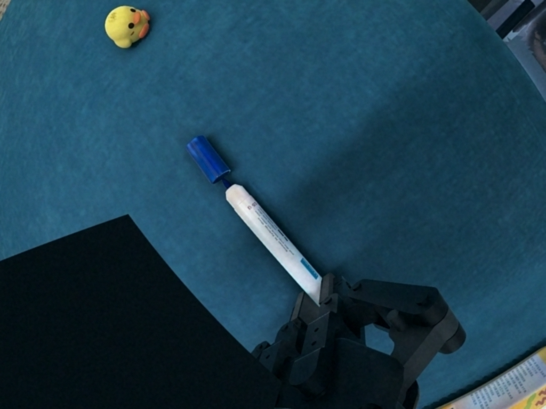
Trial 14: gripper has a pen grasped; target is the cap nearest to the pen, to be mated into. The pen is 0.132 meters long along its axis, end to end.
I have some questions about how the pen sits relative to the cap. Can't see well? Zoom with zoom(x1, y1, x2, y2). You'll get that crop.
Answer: zoom(180, 130, 280, 230)
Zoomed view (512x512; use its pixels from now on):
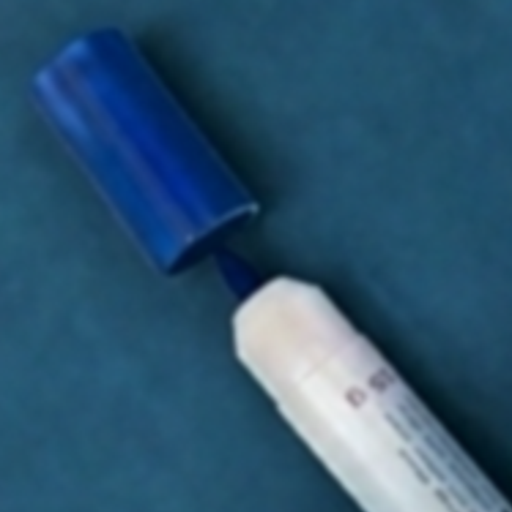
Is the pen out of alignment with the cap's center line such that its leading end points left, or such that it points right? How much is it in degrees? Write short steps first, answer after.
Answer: Leading end at (218, 250)
30 mm back along its center line: (371, 430)
If it were straight, that would be at (361, 438)
The difference has a component of 12.1 px right
At about 8.0 px/mm, that's 12.1 / 8.0 = 1.5 mm
Its tail end leans asin(1.5 / 30) = 3° that way, so its leading end points left
Answer: 3° left
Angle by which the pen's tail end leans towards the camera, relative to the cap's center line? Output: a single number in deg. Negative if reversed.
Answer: +1
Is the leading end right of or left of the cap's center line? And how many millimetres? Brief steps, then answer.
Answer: Leading end at (218, 250), cap at (210, 242)
Gap along the axis ≈ 1.1 mm
Pushed straight in, it lands at (213, 243)
Its miss has a component of 1.9 px right
Scale that way ≈ 7.93 px/mm
Offset = 1.9 / 7.93 = 0.2 mm
Answer: 0.2 mm right
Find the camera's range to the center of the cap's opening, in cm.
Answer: 18.3 cm
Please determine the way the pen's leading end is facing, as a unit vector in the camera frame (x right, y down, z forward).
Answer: [-0.65, -0.76, 0.02]
